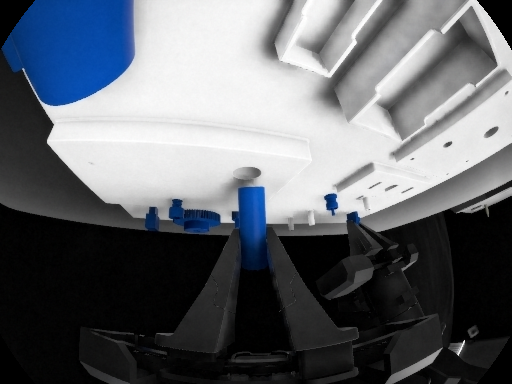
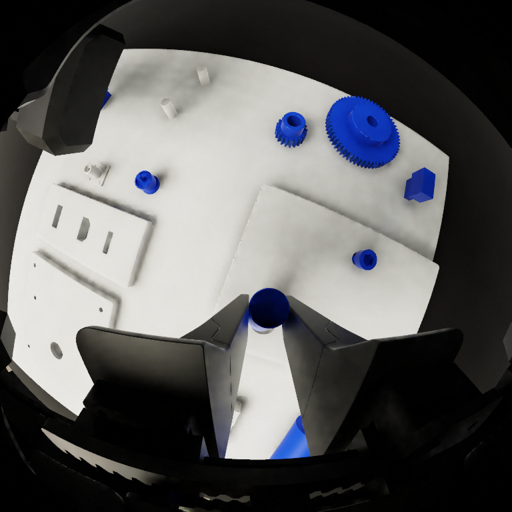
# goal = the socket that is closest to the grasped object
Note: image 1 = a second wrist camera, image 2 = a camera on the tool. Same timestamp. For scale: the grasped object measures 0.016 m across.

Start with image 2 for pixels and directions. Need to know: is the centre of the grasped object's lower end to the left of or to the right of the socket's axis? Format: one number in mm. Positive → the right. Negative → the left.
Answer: -1
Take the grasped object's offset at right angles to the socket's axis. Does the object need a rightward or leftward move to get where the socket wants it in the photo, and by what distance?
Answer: Rightward, 1 mm
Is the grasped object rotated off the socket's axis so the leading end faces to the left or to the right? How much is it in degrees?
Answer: 4 degrees left
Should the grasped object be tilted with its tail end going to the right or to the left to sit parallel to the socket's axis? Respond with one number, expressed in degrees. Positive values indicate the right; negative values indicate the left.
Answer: -4
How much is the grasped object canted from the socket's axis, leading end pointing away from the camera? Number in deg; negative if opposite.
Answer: +20
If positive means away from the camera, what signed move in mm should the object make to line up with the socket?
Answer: +5 mm
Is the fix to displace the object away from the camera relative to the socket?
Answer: Yes
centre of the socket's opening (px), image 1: [246, 173]
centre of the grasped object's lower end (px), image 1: [251, 187]
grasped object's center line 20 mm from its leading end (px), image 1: [252, 220]
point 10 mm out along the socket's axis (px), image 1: [247, 189]
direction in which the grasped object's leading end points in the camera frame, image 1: [-0.04, -1.00, 0.00]
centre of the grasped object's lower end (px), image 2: [261, 318]
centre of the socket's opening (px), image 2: [264, 321]
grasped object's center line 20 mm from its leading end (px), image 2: [264, 314]
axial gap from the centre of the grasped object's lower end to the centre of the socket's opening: 7 mm
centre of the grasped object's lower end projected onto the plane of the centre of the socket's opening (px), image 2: [261, 315]
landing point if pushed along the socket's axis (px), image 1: [250, 176]
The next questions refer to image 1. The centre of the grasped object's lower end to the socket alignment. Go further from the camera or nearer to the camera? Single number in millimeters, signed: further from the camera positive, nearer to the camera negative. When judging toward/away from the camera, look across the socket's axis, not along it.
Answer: -4
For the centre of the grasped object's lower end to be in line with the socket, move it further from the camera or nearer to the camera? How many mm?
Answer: 4 mm nearer
